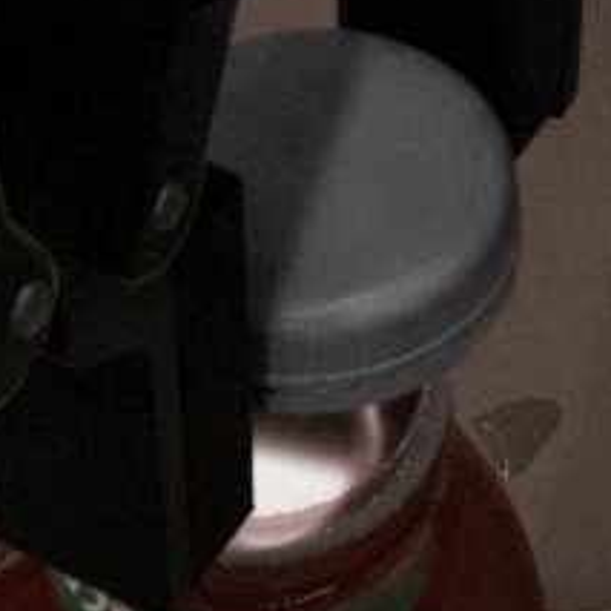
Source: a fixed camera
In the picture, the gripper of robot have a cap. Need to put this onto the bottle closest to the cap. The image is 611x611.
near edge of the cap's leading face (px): (295, 416)
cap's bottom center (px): (309, 251)
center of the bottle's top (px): (250, 305)
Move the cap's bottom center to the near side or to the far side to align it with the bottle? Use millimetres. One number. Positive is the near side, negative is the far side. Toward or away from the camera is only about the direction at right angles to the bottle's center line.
+2
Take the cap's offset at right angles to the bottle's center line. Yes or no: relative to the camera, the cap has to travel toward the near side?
Yes
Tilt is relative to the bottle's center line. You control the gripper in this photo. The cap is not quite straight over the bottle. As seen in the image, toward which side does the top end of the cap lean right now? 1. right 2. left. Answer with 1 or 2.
2
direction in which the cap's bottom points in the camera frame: [0.11, 0.59, 0.80]
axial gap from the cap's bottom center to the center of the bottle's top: 7 mm
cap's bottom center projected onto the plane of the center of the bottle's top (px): (306, 287)
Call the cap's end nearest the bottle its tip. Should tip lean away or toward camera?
away
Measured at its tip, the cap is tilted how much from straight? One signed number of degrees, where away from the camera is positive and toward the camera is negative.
-9.8°
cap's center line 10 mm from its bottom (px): (305, 181)
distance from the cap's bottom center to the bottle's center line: 6 mm
